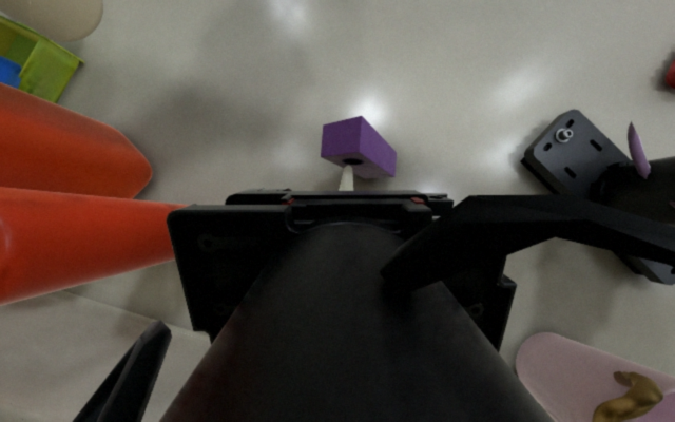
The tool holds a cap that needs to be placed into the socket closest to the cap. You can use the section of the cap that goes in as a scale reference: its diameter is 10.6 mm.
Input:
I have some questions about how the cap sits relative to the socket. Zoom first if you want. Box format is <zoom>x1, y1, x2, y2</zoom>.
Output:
<zoom>300, 120, 410, 230</zoom>
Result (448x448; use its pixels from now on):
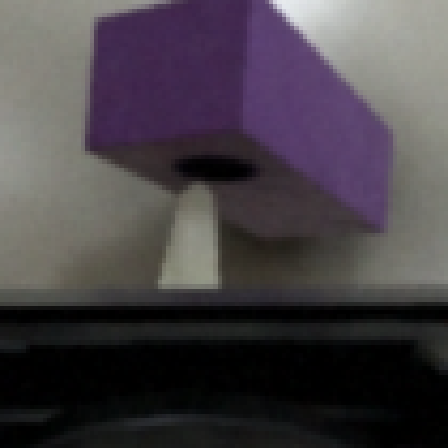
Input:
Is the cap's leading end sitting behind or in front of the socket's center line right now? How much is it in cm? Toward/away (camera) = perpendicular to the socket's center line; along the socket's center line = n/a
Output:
Can't tell exactly from this view: somewhere between 0.9 cm in front and 0.4 cm behind. I'd look again from closer, or from another side.
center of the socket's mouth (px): [215, 169]
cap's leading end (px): [198, 186]
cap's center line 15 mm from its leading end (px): [192, 258]
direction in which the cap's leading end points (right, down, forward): [0.10, -0.98, 0.19]
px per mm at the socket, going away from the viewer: 1.5
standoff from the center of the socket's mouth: 0.4 cm
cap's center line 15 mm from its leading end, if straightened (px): [193, 261]
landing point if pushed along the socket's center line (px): [200, 168]
